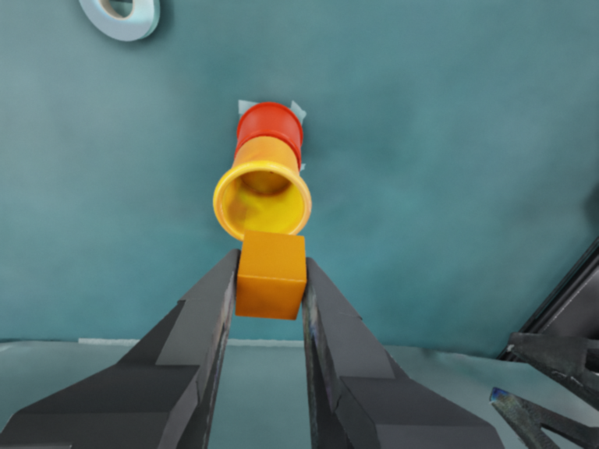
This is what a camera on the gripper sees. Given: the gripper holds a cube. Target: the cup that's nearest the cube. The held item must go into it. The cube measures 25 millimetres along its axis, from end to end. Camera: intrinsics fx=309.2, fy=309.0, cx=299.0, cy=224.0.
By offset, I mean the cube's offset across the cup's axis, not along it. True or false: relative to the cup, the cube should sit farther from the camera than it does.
True
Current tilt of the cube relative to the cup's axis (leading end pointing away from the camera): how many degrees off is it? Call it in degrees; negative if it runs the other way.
-5
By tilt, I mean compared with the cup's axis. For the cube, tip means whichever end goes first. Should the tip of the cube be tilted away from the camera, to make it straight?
Yes
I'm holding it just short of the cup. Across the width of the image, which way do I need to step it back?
To the left.
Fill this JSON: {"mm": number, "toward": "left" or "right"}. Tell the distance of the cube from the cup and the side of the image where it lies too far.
{"mm": 6, "toward": "right"}
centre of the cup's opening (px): [262, 209]
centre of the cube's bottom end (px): [271, 253]
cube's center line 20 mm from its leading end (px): [269, 289]
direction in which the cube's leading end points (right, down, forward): [-0.02, -0.64, 0.77]
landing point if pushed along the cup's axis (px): [274, 191]
